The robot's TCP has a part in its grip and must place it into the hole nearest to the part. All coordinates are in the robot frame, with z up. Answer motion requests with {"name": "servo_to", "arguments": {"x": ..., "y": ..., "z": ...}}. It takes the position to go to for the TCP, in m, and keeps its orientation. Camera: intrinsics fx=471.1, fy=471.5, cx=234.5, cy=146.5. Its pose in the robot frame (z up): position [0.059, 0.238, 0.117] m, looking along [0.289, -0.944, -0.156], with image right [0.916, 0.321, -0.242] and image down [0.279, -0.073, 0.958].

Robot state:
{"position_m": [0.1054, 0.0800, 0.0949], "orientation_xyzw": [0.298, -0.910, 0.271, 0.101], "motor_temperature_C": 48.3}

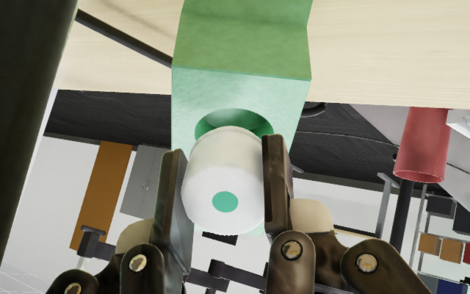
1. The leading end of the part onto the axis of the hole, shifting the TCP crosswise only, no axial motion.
{"name": "servo_to", "arguments": {"x": 0.1103, "y": 0.0710, "z": 0.1006}}
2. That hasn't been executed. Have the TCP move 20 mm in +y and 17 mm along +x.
{"name": "servo_to", "arguments": {"x": 0.1224, "y": 0.1000, "z": 0.0949}}
